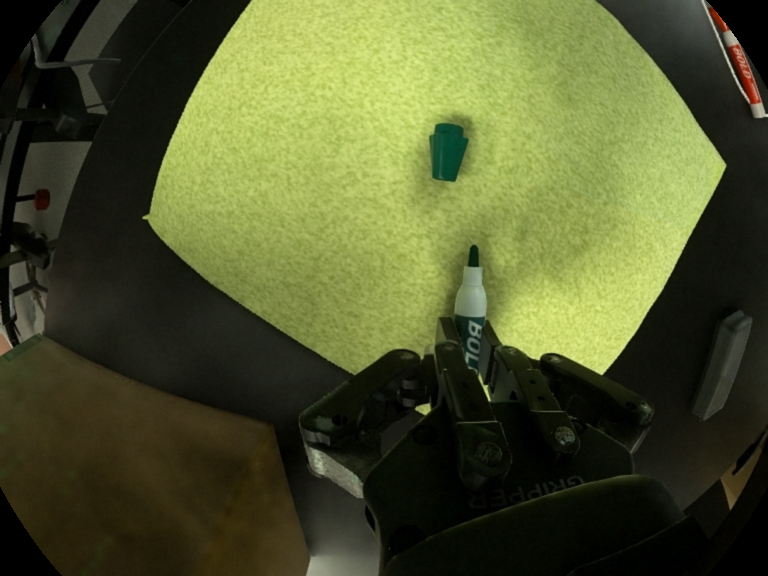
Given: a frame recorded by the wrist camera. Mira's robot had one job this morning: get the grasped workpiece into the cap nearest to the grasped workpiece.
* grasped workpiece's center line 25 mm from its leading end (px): (471, 291)
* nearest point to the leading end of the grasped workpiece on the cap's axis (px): (436, 239)
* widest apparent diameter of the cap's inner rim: 22 px
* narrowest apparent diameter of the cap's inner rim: 1 px
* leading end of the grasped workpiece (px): (474, 244)
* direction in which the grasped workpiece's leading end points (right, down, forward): [0.03, -0.99, -0.11]
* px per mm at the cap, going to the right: 2.0
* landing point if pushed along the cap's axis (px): (483, 186)
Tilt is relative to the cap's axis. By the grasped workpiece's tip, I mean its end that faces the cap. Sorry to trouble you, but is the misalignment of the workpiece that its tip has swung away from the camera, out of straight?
Yes
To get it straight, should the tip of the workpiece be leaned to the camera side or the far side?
Lean it 11° to the camera side.
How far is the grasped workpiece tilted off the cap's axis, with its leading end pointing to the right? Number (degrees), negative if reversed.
-7
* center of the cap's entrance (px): (443, 180)
